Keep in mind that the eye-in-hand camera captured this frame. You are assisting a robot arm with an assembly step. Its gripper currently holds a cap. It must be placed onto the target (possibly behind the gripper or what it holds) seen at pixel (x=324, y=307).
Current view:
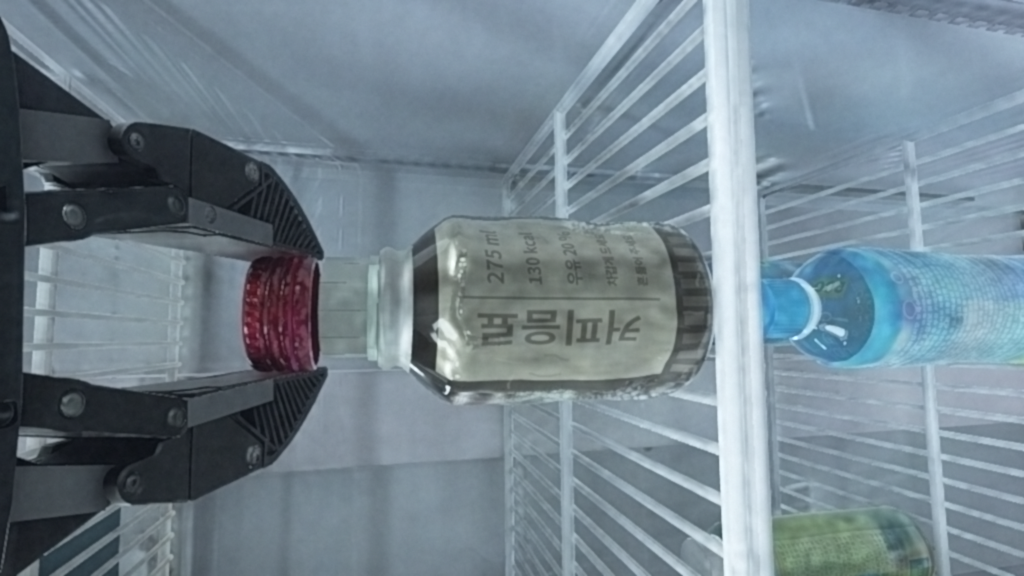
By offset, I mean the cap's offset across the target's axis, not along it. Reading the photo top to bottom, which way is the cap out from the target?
Toward the bottom
